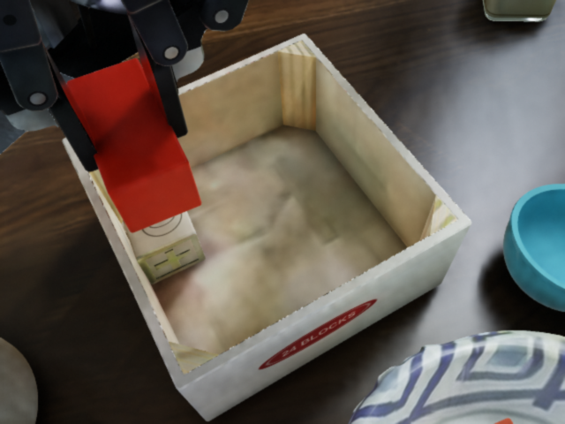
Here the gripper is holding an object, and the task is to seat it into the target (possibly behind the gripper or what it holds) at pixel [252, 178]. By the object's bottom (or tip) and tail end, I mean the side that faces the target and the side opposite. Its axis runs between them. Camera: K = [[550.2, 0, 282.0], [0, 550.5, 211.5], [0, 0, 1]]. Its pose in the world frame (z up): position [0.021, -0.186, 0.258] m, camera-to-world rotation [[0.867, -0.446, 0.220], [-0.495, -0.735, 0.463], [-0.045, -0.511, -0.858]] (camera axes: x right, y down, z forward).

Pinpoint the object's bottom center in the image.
(143, 165)

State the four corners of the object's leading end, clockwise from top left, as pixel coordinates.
(90, 128), (154, 104), (203, 205), (131, 235)

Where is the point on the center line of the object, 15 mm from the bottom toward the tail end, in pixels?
(134, 141)

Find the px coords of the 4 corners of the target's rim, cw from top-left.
(72, 141), (301, 40), (457, 220), (183, 375)

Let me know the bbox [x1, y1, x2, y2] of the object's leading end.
[90, 104, 203, 235]

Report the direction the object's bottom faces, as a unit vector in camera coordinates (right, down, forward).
[0.04, 0.53, 0.85]

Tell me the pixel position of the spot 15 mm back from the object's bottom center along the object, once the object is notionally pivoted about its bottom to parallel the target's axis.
(133, 142)

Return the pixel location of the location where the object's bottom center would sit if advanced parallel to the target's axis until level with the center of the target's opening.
(152, 184)

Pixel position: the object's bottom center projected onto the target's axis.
(249, 158)

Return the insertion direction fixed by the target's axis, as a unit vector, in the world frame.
[0.00, 0.00, -1.00]

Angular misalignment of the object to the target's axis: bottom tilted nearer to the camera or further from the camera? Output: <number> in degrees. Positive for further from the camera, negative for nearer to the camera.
-1

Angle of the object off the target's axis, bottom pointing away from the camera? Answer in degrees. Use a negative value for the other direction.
-1

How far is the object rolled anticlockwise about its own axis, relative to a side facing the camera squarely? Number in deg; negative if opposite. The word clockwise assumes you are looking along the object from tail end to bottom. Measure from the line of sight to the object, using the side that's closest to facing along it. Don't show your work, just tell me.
1

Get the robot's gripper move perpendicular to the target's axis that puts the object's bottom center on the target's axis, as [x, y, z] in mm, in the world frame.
[38.8, -20.2, 0.0]

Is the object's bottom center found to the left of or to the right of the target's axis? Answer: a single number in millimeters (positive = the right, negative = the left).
-42.1

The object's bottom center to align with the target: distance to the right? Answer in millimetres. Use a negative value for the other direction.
42.1

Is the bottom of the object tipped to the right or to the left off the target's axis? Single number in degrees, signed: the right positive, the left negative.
-1

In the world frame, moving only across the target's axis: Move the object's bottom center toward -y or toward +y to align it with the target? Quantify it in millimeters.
20.2 mm -y
